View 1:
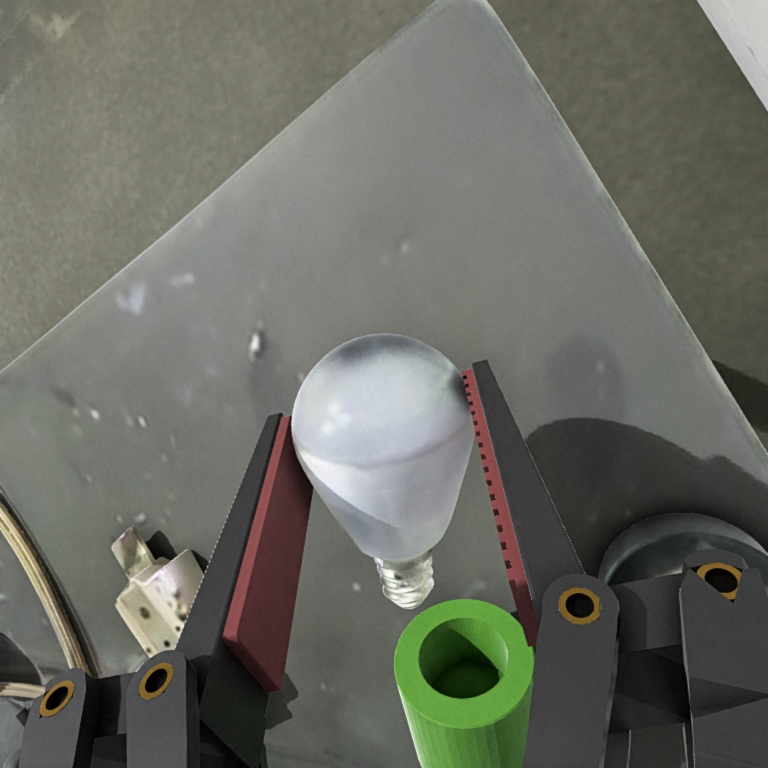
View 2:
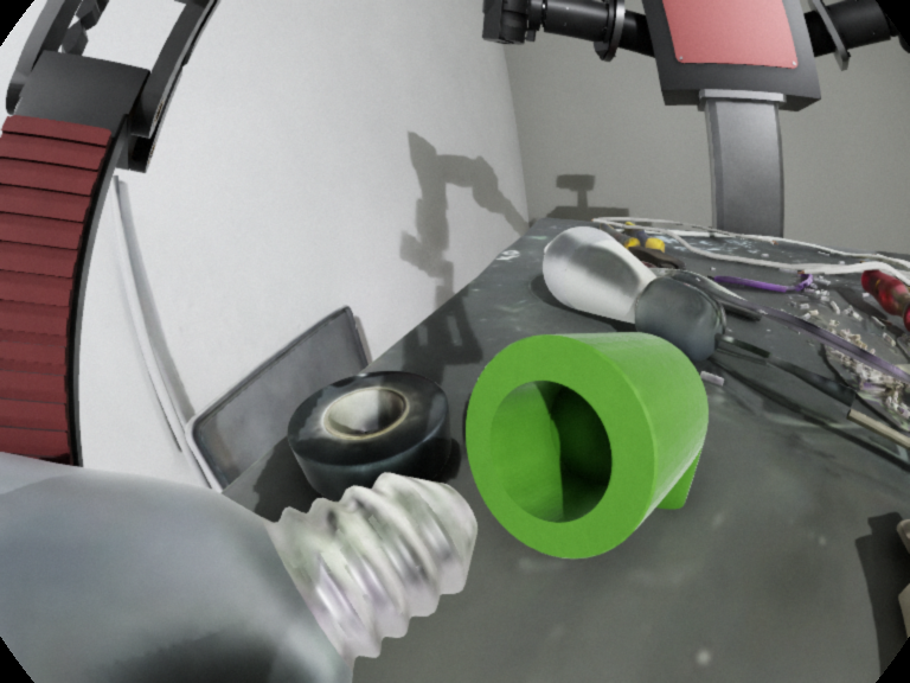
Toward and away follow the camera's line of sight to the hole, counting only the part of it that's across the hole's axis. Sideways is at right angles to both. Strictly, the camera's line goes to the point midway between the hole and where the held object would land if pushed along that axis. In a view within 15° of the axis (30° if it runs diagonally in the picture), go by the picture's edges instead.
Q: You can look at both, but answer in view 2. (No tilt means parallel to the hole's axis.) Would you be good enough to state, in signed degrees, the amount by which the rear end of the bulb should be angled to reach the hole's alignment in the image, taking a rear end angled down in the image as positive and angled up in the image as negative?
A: -10°
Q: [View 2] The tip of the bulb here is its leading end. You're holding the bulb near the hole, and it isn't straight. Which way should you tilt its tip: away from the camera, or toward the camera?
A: away
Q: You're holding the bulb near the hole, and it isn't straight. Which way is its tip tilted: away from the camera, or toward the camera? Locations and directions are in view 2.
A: toward
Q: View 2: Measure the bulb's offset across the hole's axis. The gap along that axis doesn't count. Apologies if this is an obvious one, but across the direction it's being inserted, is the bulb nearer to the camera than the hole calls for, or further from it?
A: nearer
